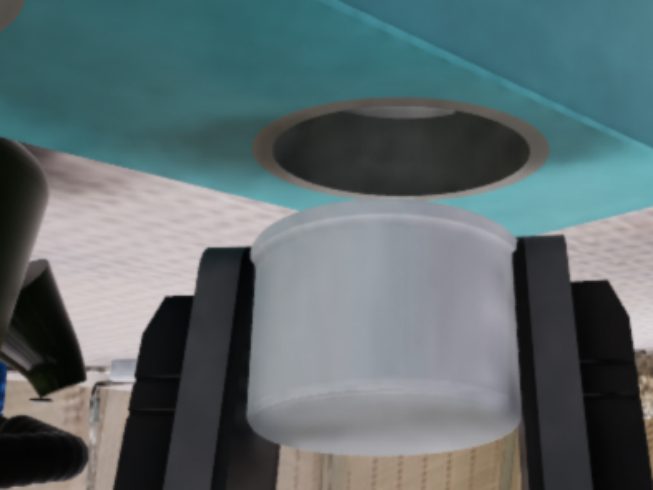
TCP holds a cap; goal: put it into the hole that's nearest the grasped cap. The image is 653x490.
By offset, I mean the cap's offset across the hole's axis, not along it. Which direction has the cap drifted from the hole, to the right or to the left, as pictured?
It has drifted to the left.
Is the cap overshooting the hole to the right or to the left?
left
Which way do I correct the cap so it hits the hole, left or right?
right
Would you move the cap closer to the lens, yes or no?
No
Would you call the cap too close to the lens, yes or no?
Yes
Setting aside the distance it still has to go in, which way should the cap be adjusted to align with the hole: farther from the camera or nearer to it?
Farther
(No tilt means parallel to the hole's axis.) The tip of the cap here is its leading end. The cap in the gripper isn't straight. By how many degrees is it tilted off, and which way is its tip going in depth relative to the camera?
9.9°, tip away from the camera
